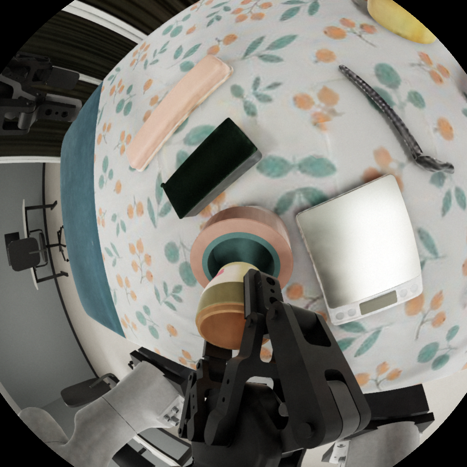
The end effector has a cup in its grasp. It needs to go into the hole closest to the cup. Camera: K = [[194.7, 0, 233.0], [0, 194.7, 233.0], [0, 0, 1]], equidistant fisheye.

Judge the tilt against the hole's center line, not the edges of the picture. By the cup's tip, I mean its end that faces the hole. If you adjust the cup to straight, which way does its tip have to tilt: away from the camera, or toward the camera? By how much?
Away from the camera, 2 degrees
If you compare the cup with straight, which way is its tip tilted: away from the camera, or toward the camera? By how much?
Toward the camera, 2 degrees
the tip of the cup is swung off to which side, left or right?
left
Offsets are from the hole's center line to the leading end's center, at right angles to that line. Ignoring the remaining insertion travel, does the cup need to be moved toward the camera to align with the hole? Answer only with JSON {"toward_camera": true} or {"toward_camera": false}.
{"toward_camera": true}
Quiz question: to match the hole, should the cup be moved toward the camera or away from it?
Toward it
